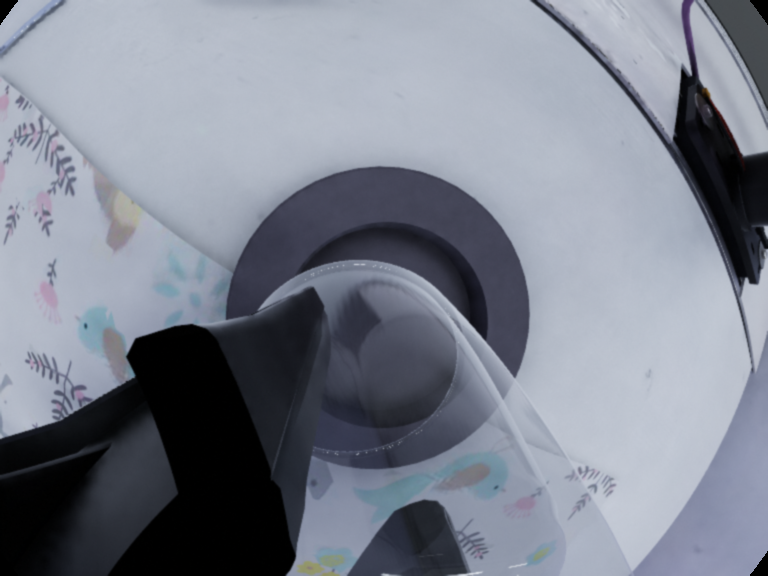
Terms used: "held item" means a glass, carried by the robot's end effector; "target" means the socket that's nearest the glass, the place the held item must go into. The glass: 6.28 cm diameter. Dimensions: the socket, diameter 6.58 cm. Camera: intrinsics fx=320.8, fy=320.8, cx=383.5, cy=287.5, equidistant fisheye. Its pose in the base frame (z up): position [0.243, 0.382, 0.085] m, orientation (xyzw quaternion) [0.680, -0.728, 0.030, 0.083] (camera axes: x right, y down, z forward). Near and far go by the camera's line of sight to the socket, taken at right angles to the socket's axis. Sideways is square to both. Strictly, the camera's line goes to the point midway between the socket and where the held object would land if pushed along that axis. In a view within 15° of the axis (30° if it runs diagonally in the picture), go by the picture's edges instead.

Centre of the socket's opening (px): [389, 331]

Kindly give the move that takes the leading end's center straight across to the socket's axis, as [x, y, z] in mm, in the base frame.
[8.6, -11.6, 0.0]

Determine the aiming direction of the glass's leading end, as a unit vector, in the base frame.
[0.20, 0.03, -0.98]

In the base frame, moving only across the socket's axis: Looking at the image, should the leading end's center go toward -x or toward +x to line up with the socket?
+x

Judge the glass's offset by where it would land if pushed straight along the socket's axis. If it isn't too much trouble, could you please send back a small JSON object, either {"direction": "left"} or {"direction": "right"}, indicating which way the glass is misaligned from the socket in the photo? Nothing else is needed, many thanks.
{"direction": "left"}

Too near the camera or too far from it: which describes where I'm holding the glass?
Too far from it.

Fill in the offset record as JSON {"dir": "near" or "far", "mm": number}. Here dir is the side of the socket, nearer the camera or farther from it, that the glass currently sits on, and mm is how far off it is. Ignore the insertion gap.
{"dir": "far", "mm": 3.7}
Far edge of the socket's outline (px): [430, 415]
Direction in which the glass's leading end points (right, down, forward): [-0.21, -0.26, 0.94]
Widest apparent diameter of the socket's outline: 210 px
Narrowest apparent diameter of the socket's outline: 202 px

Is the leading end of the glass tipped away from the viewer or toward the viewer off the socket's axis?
Toward

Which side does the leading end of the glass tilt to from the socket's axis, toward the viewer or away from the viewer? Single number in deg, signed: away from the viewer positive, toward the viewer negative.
-11
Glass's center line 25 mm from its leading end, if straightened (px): [366, 414]
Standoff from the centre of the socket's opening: 10.3 mm
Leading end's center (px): [356, 373]
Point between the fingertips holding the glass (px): [332, 452]
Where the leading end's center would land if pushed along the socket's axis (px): [353, 362]
